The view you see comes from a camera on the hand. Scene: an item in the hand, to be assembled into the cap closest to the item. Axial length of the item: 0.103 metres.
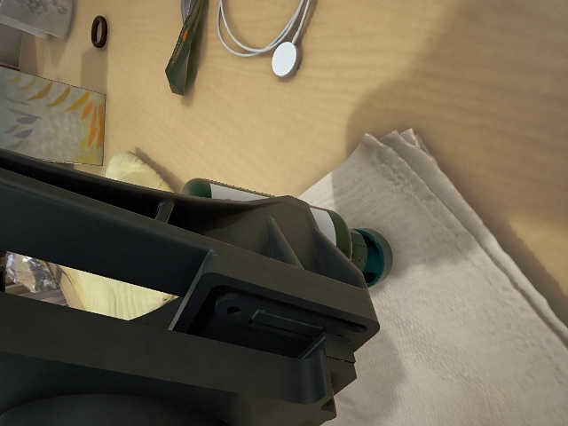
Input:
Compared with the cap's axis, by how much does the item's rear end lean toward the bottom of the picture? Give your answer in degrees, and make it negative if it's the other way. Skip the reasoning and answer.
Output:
-16.8
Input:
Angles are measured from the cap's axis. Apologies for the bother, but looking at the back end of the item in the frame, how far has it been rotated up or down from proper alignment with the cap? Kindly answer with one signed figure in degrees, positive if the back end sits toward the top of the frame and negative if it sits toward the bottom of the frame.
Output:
+16.8°
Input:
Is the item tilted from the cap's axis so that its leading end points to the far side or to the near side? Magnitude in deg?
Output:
18.4° to the near side
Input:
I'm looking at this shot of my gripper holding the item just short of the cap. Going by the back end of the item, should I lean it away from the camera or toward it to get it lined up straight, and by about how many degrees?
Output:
Toward the camera, 18.4°
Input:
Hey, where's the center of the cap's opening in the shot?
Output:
(354, 259)
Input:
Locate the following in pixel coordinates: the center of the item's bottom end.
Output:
(347, 255)
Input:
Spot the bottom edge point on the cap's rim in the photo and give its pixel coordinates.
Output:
(362, 286)
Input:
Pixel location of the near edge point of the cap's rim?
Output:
(379, 253)
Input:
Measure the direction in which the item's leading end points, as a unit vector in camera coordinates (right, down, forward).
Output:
[0.86, 0.18, 0.47]
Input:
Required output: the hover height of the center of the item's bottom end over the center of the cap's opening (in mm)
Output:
8.8
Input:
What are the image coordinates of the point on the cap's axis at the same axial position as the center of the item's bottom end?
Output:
(348, 260)
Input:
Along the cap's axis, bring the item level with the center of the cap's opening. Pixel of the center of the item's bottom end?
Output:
(354, 254)
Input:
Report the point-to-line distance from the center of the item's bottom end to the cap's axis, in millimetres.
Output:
3.0
